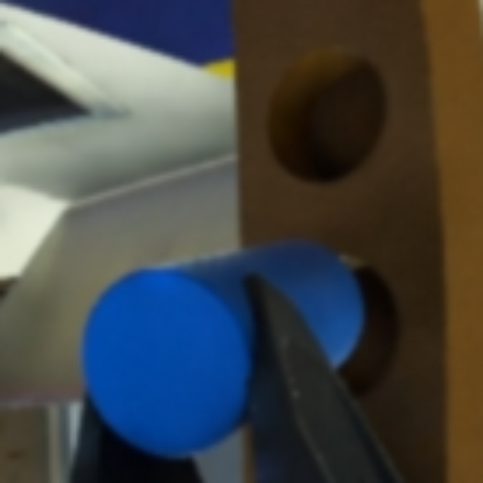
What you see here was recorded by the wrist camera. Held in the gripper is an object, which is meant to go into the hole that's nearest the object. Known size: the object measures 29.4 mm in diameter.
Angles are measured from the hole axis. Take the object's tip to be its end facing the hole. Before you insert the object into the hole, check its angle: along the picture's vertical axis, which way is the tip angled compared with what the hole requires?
Up
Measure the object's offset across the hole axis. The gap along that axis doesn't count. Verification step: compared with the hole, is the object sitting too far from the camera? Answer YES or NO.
NO
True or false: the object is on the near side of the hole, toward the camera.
True
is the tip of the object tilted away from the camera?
yes
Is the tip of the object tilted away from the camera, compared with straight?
Yes
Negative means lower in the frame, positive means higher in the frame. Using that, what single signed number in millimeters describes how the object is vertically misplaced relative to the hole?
+4 mm
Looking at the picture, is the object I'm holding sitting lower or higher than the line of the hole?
higher
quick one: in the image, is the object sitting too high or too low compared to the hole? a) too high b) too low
a
